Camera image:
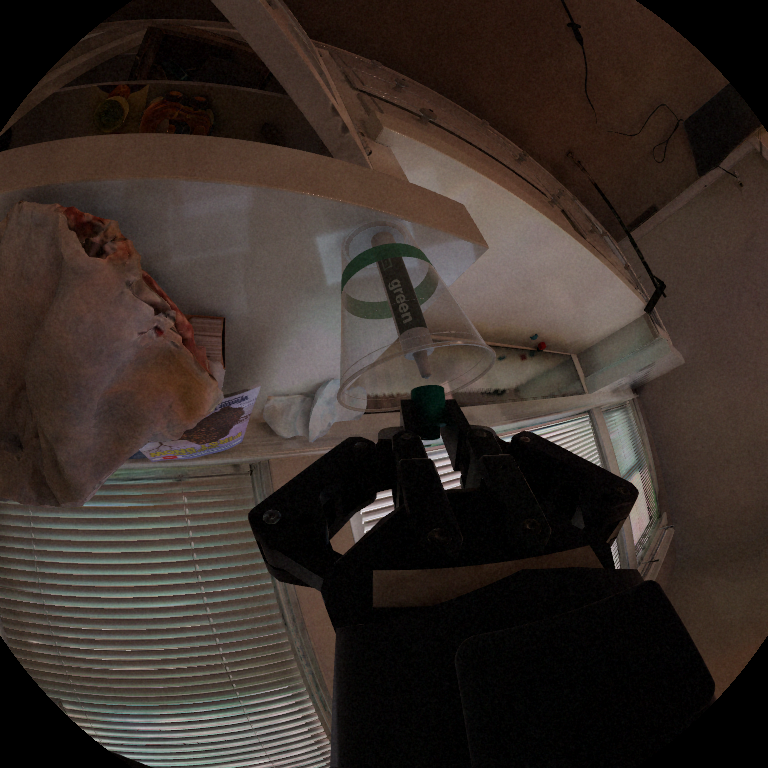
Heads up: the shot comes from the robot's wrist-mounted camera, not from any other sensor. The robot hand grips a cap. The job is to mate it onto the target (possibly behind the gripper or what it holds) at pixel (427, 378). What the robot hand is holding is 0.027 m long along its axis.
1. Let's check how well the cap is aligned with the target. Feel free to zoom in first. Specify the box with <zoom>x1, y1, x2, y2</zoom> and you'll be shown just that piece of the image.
<zoom>370, 340, 470, 440</zoom>
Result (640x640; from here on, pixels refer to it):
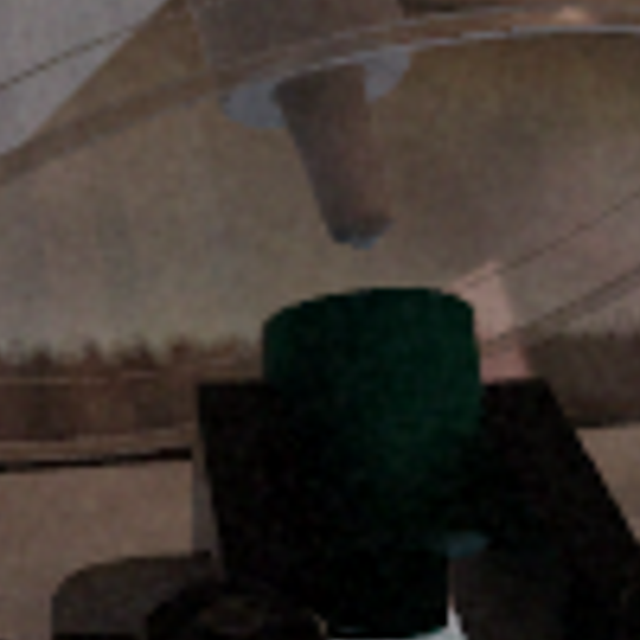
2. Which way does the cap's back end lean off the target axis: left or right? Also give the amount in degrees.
12° left
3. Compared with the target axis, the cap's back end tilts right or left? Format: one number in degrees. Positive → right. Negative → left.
-12
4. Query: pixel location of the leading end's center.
[366, 315]
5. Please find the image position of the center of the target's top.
[367, 243]
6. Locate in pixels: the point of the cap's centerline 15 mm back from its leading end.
[376, 488]
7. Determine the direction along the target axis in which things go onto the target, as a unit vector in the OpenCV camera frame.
[-0.23, -0.91, 0.34]
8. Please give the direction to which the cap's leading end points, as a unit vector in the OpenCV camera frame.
[-0.02, -0.95, 0.31]
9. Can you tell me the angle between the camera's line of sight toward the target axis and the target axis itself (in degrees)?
71
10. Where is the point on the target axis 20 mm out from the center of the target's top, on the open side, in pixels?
[432, 462]
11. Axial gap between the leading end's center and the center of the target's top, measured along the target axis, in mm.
6 mm
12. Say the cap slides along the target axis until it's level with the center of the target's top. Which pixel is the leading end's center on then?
[346, 248]
